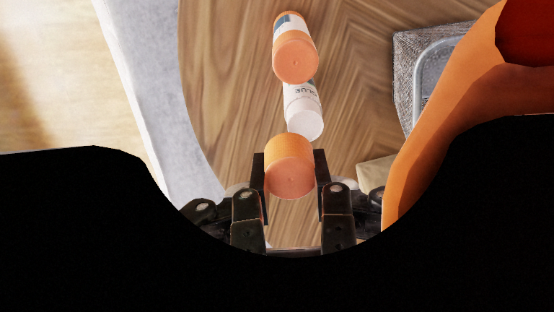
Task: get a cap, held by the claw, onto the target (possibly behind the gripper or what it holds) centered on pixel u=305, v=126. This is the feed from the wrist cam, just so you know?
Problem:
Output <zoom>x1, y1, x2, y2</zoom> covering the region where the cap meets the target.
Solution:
<zoom>230, 80, 340, 190</zoom>
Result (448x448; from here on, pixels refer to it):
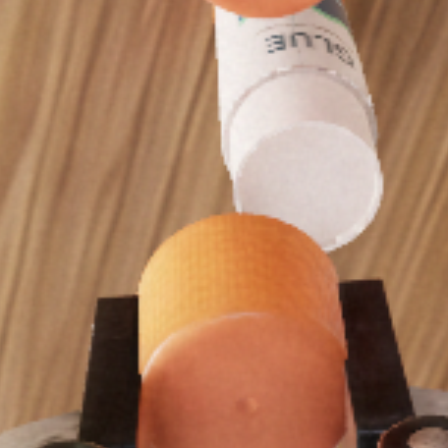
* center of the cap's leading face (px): (239, 302)
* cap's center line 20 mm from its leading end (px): (245, 385)
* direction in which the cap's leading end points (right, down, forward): [-0.01, -0.52, 0.85]
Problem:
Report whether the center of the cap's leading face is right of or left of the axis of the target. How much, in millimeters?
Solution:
left, 12 mm
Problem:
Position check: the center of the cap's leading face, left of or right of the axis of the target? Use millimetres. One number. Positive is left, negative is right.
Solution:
+12
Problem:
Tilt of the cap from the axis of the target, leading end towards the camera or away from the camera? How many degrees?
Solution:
towards, 1 degree
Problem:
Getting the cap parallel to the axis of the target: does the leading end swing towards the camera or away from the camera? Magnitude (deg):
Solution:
away, 1 degree
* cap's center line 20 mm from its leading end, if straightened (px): (244, 384)
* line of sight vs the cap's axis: 31 degrees
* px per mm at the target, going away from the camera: 5.6
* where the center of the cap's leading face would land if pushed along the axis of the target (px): (231, 180)
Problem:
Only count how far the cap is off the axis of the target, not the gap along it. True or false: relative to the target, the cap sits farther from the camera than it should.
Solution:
False
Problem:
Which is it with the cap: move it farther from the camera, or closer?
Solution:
Move it farther from the camera, 3 mm.
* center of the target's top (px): (307, 189)
